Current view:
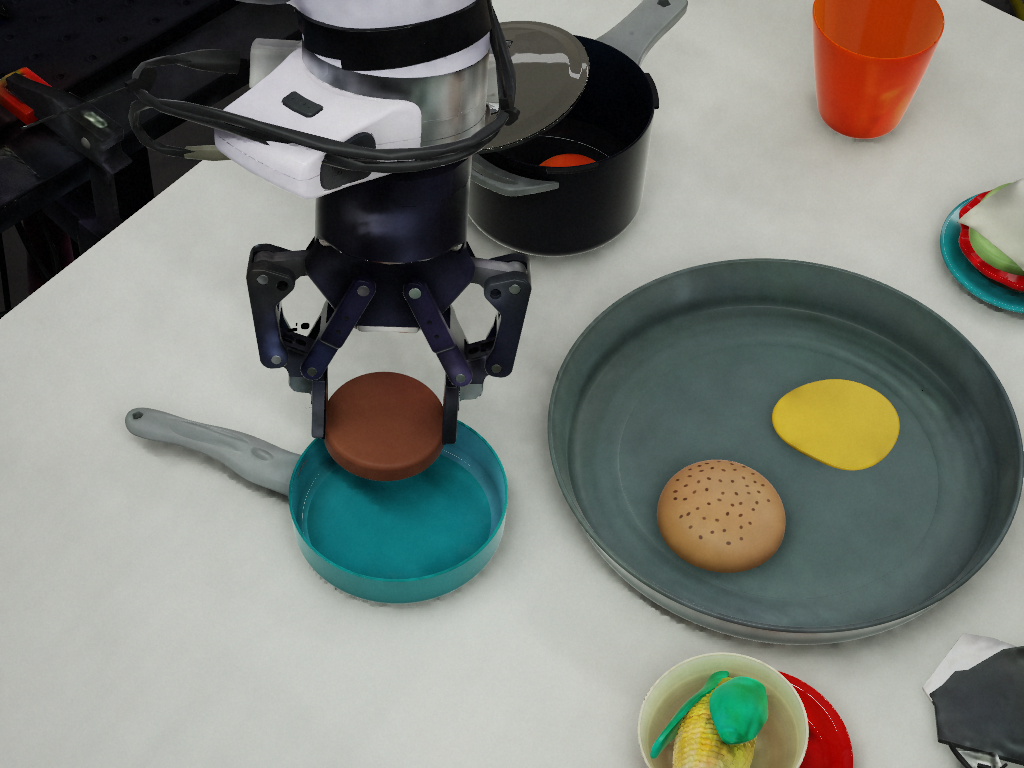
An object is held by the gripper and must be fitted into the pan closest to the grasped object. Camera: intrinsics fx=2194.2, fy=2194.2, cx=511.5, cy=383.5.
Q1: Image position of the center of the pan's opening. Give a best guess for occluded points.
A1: (398, 491)
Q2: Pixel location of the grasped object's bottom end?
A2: (385, 433)
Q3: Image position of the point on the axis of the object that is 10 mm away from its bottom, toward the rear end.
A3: (385, 421)
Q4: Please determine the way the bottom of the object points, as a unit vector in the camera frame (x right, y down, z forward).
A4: [-0.05, 0.64, 0.77]
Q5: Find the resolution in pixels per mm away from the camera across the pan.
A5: 1.5
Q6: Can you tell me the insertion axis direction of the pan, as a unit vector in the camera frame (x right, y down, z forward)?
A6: [-0.02, 0.64, 0.77]
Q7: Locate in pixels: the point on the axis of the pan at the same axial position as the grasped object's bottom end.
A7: (398, 481)
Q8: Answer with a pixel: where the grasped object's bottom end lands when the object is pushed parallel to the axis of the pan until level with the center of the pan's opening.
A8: (385, 443)
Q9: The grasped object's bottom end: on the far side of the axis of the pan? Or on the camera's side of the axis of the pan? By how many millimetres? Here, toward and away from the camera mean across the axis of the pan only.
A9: far side, 32 mm
